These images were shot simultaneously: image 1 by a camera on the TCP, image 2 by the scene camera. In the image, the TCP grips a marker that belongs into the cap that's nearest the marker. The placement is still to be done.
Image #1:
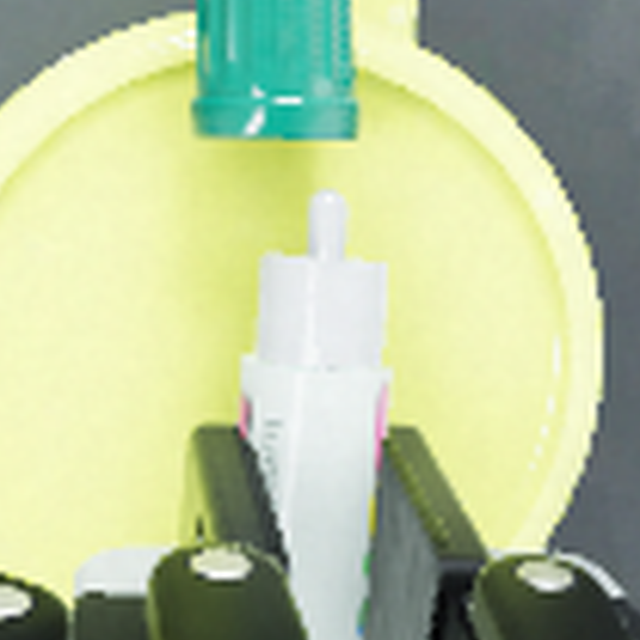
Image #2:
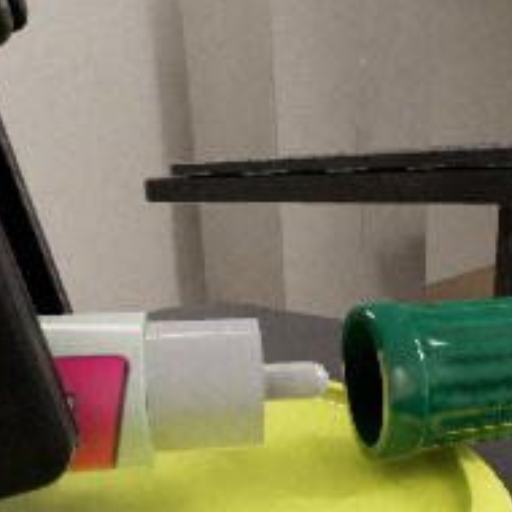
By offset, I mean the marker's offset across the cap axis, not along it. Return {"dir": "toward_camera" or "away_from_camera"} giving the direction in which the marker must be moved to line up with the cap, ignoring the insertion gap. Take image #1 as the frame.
{"dir": "away_from_camera"}
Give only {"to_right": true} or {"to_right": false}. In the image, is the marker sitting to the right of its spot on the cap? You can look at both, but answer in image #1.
{"to_right": true}
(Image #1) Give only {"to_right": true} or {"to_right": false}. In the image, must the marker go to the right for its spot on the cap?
{"to_right": false}
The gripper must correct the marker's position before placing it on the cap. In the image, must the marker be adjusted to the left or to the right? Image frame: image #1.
To the left
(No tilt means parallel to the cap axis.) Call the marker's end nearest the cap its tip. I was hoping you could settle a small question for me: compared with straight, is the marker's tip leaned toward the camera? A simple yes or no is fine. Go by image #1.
No
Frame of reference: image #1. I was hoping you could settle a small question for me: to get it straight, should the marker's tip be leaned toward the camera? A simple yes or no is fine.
Yes
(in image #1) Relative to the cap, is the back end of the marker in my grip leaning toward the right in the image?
No
